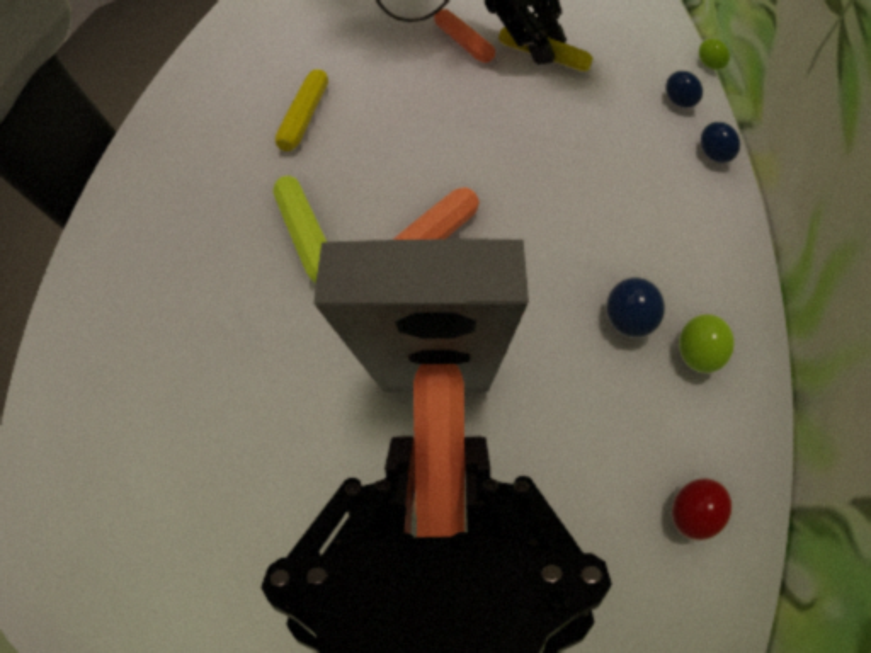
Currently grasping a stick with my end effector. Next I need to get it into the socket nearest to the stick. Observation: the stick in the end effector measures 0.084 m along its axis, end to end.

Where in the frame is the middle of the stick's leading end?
(438, 364)
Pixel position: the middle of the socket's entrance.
(439, 358)
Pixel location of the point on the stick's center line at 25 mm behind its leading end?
(439, 429)
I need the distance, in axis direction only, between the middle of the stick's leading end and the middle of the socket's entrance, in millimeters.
2
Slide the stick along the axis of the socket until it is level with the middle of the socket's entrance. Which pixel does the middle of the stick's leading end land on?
(438, 359)
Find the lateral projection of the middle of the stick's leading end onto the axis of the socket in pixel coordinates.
(439, 362)
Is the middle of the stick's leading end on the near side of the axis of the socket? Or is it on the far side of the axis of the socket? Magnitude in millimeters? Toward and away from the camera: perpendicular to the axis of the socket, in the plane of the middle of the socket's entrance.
Hard to tell from this view: probably between 4 mm to the near side and 7 mm to the far side. I'd look again from closer, or from another side.
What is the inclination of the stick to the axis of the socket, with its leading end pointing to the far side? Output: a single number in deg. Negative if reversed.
-14.4
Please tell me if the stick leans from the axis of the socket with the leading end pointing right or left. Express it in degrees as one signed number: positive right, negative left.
-1.2
